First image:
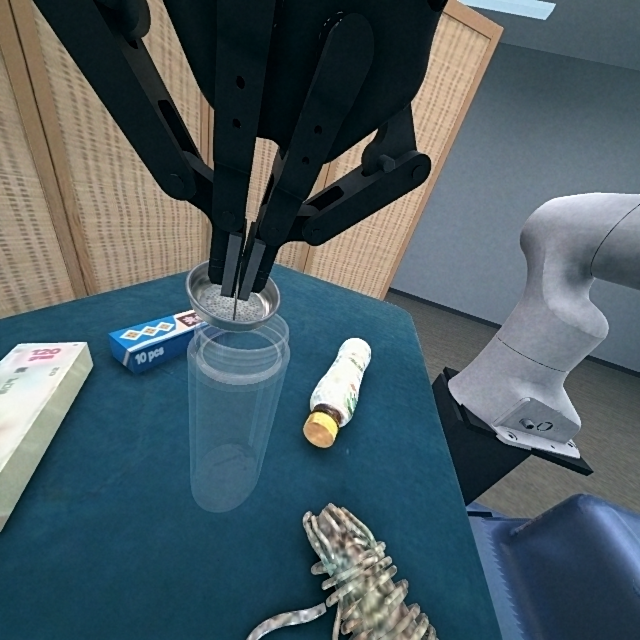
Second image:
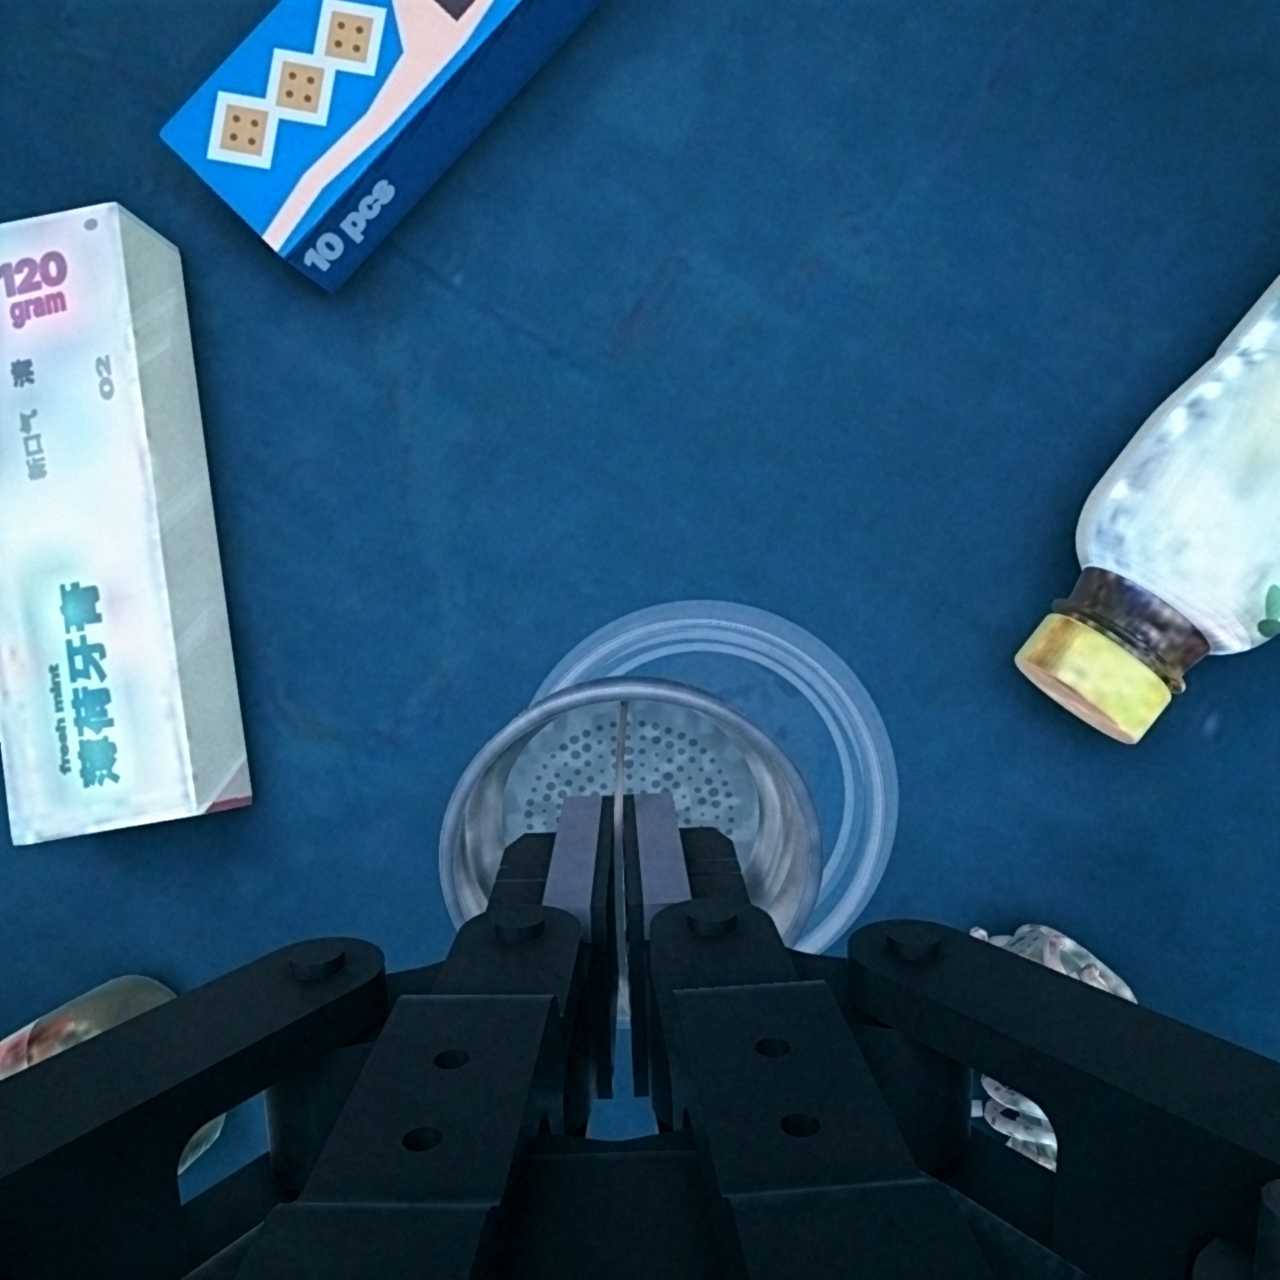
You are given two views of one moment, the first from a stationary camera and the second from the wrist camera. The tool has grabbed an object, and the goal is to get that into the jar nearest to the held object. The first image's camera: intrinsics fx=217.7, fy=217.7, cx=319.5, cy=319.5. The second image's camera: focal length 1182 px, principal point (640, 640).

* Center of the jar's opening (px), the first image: (246, 323)
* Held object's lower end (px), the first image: (233, 305)
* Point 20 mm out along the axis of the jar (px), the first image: (249, 296)
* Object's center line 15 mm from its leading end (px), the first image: (238, 288)
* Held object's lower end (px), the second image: (630, 816)
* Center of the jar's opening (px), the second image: (694, 807)
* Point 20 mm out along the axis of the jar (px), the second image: (687, 823)
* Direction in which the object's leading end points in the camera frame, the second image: [-0.02, -0.31, 0.95]
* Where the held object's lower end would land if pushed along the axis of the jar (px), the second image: (638, 806)
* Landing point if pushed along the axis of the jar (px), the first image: (231, 322)
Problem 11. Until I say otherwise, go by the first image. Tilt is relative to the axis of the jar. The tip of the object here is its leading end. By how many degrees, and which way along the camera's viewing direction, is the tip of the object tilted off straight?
20° away from the camera
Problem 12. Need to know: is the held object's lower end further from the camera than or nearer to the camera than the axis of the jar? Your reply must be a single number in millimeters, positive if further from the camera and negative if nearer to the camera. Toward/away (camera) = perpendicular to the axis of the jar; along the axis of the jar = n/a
-0.1
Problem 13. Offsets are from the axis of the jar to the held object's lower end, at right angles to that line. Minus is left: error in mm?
-8.7 mm
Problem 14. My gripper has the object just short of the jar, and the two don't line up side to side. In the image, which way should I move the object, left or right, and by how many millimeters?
Right, 8.7 mm
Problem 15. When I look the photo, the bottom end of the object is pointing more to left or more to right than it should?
left
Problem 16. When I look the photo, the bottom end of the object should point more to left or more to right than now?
right
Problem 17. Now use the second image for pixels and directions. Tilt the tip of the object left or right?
Right
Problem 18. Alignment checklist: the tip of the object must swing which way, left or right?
right
